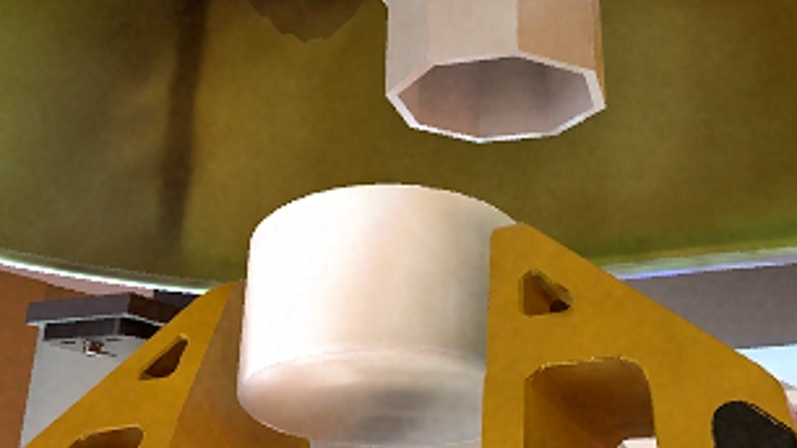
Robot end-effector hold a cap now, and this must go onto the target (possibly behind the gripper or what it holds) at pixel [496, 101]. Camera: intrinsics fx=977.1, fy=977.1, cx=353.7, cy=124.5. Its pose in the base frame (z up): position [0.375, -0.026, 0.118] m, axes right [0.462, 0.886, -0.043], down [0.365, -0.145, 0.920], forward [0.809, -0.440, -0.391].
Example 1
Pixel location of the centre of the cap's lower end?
(389, 251)
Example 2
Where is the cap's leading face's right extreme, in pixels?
(529, 250)
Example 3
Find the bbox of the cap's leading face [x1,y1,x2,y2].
[251, 182, 529, 307]
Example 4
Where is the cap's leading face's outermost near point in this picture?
(381, 181)
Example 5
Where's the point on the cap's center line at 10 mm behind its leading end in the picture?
(388, 327)
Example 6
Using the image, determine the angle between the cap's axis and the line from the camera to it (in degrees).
64
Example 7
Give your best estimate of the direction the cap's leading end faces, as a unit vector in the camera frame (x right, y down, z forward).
[0.02, -0.83, 0.55]
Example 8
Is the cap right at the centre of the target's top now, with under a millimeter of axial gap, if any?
No
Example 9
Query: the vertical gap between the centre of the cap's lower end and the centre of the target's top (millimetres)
21.2
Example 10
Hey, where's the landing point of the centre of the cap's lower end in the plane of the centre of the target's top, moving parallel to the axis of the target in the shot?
(393, 97)
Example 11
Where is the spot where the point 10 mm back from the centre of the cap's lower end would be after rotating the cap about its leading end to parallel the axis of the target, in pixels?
(386, 332)
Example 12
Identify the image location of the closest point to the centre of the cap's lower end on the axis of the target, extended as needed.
(498, 256)
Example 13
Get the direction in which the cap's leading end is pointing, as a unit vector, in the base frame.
[0.15, -0.10, -0.98]
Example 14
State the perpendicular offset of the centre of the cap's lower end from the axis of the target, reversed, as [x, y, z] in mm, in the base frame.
[6.1, 12.1, 0.0]
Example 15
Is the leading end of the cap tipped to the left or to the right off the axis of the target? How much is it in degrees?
2° left
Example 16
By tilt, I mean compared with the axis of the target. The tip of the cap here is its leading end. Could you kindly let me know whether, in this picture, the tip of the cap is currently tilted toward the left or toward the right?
The tip is tilted toward the left.
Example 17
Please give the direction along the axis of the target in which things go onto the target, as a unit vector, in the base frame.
[0.00, 0.00, -1.00]
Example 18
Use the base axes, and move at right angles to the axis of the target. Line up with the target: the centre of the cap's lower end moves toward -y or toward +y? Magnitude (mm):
12.1 mm +y
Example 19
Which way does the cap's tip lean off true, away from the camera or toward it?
Away
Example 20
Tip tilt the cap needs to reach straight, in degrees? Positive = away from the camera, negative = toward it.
-10°
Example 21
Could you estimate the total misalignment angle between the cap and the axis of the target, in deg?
11
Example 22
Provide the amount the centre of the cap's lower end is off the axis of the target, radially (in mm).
13.6
